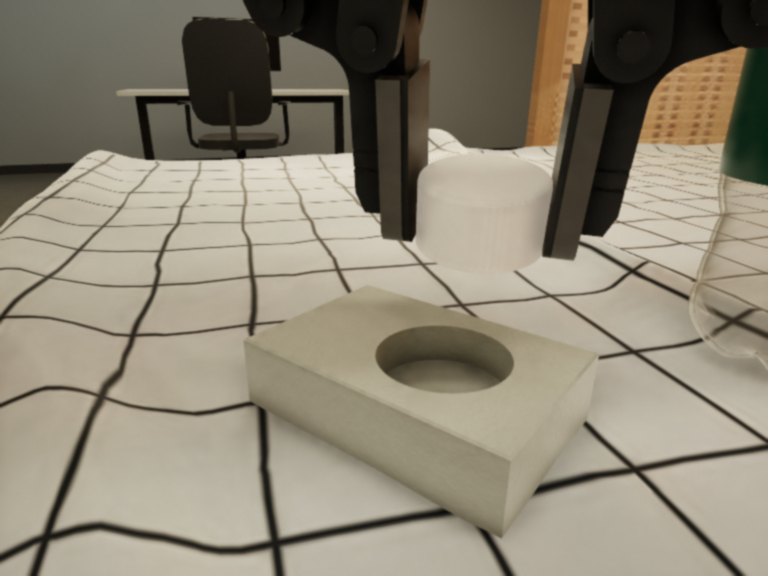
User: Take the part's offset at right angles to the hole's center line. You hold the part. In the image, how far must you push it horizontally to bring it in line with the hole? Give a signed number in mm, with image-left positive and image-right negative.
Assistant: +6.5 mm

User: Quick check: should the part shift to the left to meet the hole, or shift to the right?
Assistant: It should shift to the left.

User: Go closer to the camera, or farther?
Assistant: Closer.

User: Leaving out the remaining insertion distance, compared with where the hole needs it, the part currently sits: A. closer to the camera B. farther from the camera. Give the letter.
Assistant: B

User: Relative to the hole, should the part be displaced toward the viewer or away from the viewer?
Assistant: Toward the viewer

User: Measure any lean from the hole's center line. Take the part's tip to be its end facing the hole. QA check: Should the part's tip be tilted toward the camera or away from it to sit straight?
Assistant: The tip should be tilted 12° toward the camera.

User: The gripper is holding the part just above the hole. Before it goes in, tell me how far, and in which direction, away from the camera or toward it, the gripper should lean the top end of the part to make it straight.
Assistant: 12 degrees, away from the camera
